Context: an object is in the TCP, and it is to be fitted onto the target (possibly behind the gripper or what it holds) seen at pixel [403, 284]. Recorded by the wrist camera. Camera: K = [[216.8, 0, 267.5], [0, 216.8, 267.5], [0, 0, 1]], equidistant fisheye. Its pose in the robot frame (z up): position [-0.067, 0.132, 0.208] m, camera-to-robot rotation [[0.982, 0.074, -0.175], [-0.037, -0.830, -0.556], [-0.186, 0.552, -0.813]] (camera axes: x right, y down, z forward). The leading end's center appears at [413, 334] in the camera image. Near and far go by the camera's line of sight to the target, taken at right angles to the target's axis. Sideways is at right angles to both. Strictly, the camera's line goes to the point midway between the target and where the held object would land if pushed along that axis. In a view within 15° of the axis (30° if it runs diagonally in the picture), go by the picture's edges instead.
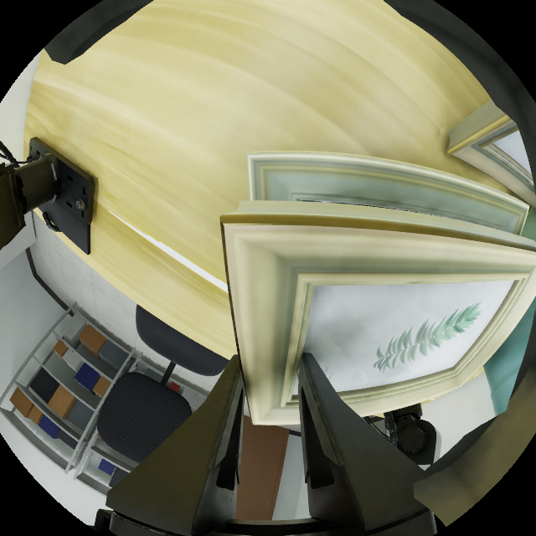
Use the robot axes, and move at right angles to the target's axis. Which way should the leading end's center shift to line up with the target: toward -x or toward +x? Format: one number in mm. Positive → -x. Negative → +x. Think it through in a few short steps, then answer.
Move to the right ≈ 6.1 mm, along [0.79, 0.62, 0.00]
Move away from the viewer ≈ -13.3 mm, along [0.62, -0.79, 0.00]
x: 6.1 × 0.79 + -13.3 × 0.62 = -3.4 mm
Final answer: +3.4
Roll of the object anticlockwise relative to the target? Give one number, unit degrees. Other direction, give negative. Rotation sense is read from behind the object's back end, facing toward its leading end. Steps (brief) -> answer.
Across its leading end, its midline runs from [249, 343] to [492, 318]
Matched to the target, that would run from [250, 348] to [495, 314]
So it's rolled about 2° clockwise
Final answer: -2
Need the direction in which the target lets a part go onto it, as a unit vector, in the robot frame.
[0.00, 0.00, -1.00]
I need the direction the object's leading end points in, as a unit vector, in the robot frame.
[-0.18, -0.01, -0.98]
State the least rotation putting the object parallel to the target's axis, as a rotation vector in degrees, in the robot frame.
[1, -10, 0]
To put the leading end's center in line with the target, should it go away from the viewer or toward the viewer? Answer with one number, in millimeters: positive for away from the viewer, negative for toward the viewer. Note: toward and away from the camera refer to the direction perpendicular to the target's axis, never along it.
-13.3
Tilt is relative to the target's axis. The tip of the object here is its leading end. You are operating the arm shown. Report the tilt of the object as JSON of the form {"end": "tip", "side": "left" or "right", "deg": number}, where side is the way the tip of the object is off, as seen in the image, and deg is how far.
{"end": "tip", "side": "left", "deg": 8}
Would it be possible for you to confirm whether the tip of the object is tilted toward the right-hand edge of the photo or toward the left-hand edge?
It is tilted toward the left-hand edge.
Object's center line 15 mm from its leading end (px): [423, 354]
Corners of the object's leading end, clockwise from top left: [239, 200], [533, 240], [451, 369], [255, 397]
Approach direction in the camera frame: [0.19, -0.55, 0.81]
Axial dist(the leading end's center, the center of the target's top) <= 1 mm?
No
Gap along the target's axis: 29.5 mm
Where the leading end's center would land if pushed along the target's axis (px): [401, 301]
